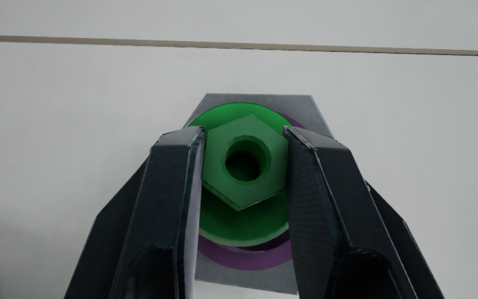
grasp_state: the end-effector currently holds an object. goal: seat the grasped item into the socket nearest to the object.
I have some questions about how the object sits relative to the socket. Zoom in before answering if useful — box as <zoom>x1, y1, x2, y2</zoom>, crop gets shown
<zoom>130, 59, 370, 299</zoom>
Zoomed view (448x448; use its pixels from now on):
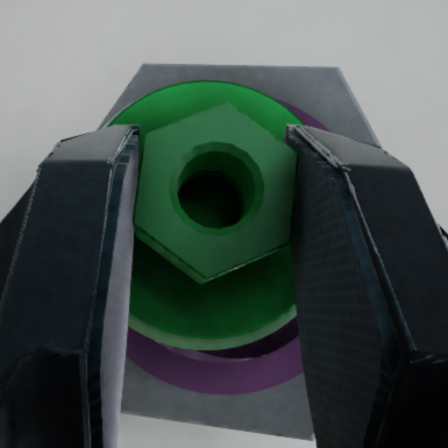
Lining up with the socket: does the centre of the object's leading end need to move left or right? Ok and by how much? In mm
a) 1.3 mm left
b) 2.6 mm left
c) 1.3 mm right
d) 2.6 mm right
a
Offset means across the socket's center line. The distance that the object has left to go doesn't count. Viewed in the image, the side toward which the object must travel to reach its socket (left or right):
Left
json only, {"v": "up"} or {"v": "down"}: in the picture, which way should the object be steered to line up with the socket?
{"v": "down"}
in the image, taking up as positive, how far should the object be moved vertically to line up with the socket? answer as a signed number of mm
-2.1 mm
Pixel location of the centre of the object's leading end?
x=206, y=211
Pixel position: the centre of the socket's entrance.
x=220, y=236
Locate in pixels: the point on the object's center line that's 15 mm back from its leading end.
x=212, y=196
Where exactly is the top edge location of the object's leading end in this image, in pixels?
x=206, y=83
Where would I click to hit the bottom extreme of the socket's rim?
x=221, y=362
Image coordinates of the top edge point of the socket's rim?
x=220, y=119
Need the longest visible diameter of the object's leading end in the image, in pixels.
269
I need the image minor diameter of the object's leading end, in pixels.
264
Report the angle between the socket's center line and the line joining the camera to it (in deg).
13.5
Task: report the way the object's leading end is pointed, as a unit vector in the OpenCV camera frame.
[-0.06, 0.19, 0.98]
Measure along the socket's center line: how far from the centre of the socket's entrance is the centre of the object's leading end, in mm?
Unclear from nearly end-on: roughly 7 to 21 mm. A side view would settle it.
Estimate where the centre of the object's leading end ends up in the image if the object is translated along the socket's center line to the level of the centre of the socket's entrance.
x=227, y=224
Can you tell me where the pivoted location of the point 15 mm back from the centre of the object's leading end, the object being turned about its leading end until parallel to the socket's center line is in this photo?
x=180, y=196
